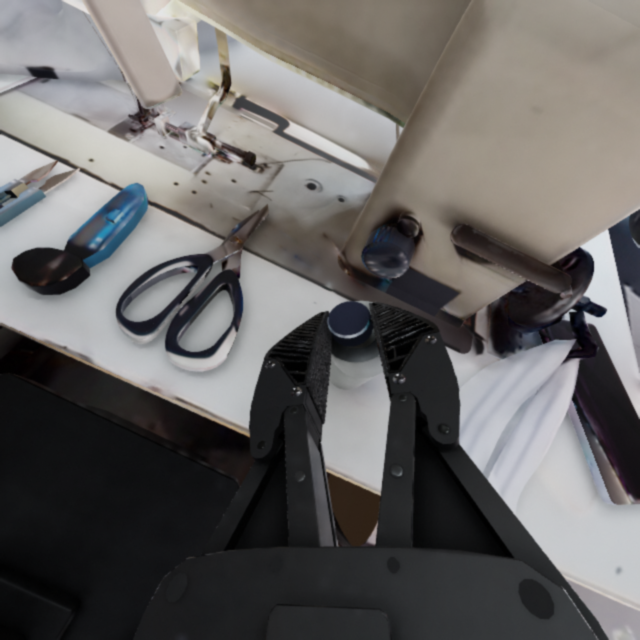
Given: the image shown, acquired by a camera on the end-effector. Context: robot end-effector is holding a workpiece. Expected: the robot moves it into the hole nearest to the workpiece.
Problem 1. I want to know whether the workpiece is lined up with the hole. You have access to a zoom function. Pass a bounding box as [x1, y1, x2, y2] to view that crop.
[280, 290, 390, 400]
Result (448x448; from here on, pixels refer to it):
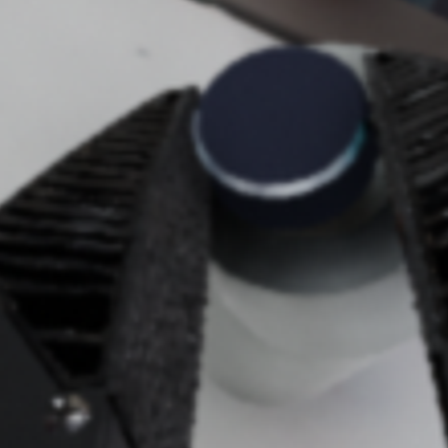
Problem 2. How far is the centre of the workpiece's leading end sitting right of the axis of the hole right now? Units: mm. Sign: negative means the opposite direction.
-3.1
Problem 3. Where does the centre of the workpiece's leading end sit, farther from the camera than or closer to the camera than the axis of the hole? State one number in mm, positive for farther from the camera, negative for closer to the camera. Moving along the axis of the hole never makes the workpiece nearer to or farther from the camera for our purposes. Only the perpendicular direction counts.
-2.1
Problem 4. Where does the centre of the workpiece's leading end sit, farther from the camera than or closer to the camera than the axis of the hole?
closer
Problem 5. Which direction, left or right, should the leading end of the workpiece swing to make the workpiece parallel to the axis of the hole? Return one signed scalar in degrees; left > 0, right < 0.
0
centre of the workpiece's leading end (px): (293, 158)
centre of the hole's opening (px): (315, 161)
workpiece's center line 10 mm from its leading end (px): (282, 124)
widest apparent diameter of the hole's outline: 174 px
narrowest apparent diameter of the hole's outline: 146 px
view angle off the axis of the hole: 31 deg
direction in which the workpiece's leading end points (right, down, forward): [0.25, 0.51, 0.82]
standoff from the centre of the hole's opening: 6.3 mm
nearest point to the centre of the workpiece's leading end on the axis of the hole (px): (309, 141)
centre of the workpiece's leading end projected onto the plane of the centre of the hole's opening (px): (299, 178)
